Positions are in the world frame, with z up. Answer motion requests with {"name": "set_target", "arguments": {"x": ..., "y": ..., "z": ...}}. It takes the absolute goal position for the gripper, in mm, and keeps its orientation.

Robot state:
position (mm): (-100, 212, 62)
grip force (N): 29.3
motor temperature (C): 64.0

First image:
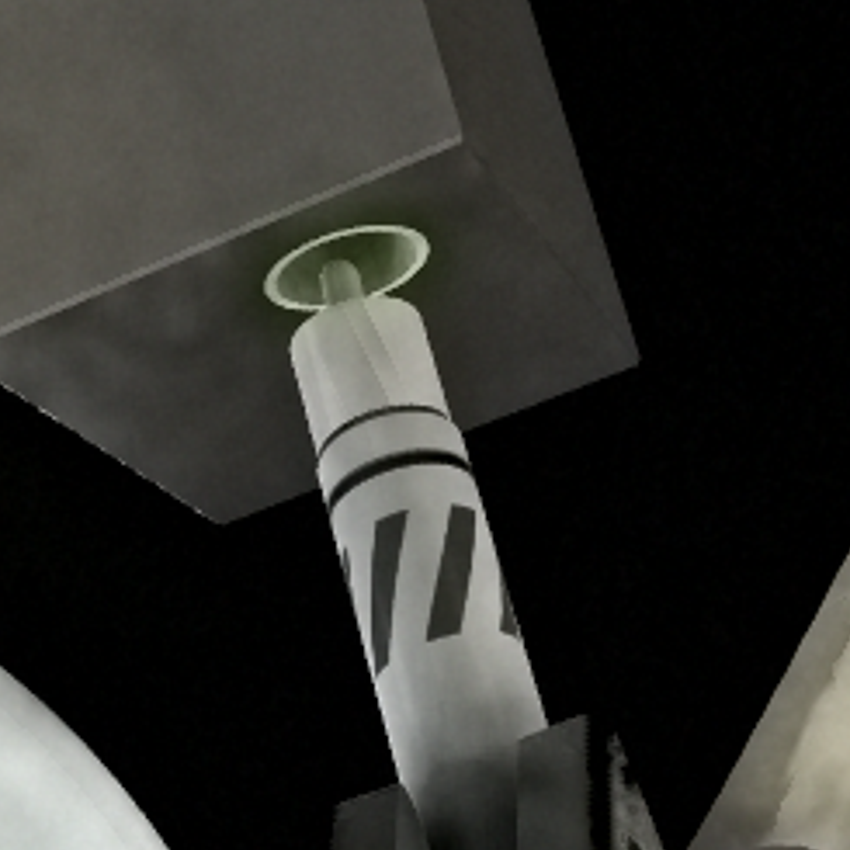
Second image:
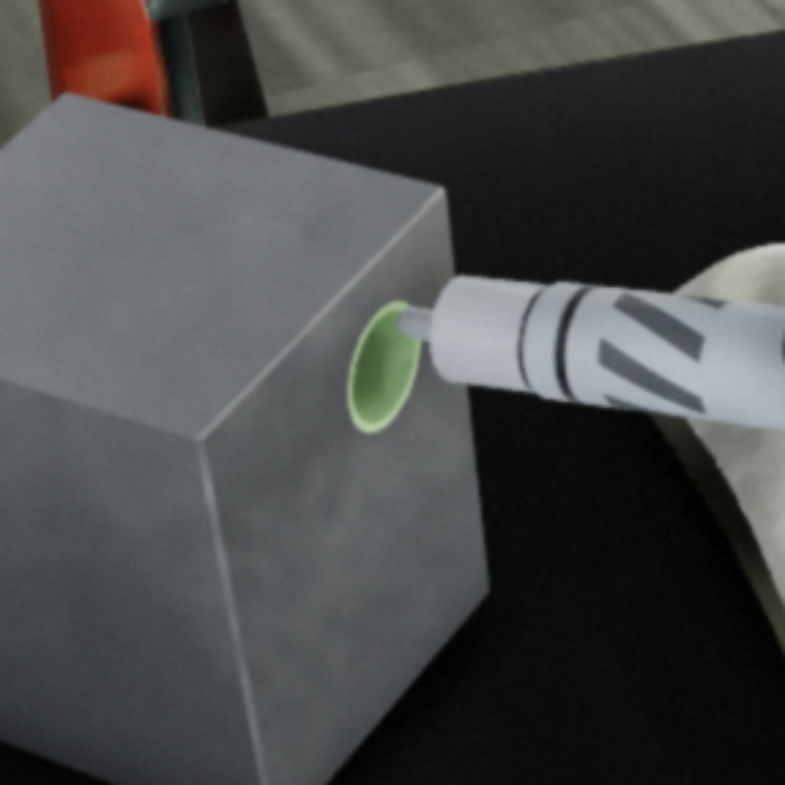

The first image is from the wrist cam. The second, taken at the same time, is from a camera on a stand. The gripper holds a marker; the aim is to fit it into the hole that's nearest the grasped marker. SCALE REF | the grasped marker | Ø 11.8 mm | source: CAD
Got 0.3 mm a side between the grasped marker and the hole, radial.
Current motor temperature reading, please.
64.0 C
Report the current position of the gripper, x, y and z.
(-100, 212, 62)
